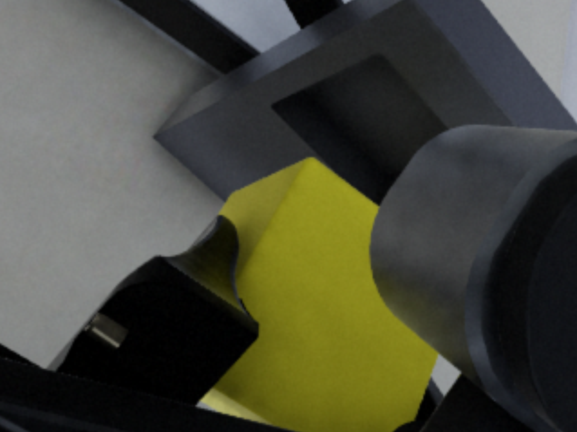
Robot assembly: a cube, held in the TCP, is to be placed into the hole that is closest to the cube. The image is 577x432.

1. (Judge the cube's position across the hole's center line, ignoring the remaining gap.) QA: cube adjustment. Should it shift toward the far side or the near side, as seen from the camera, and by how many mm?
Far side, 4.6 mm
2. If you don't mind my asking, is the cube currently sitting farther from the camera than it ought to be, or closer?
closer
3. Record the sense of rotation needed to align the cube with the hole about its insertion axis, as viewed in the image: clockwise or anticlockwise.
clockwise
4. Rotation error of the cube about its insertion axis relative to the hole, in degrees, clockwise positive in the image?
-8
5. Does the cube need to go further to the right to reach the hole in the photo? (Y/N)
N
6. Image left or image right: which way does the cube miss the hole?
Image right
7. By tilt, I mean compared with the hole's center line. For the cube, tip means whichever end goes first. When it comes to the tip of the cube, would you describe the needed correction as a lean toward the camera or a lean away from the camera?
Away
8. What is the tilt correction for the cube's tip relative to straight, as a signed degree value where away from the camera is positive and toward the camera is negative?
+8°
